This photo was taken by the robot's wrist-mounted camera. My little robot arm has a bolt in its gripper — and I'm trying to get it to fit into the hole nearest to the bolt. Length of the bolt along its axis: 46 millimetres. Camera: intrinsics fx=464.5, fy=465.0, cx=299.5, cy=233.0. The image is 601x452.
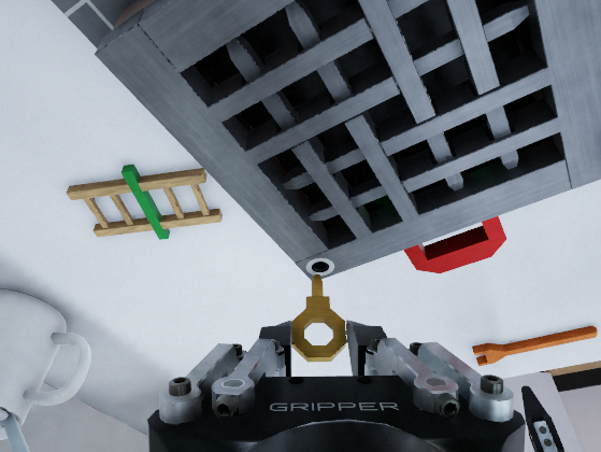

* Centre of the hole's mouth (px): x=320, y=267
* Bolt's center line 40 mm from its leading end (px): x=319, y=348
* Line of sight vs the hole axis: 51.9 degrees
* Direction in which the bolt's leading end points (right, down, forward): [-0.01, -0.82, 0.57]
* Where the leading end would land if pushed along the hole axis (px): x=316, y=270
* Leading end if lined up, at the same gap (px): x=320, y=272

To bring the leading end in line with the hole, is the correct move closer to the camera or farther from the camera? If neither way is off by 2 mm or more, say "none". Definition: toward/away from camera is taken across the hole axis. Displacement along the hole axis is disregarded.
Closer

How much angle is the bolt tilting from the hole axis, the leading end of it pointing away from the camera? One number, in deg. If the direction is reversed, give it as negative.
-7.7

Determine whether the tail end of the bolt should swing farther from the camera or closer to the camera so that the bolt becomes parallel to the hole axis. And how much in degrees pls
Closer, 7.7 degrees

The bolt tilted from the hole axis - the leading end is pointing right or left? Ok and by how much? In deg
Right, 1.3 degrees

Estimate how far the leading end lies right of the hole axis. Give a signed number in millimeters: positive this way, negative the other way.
-2.1
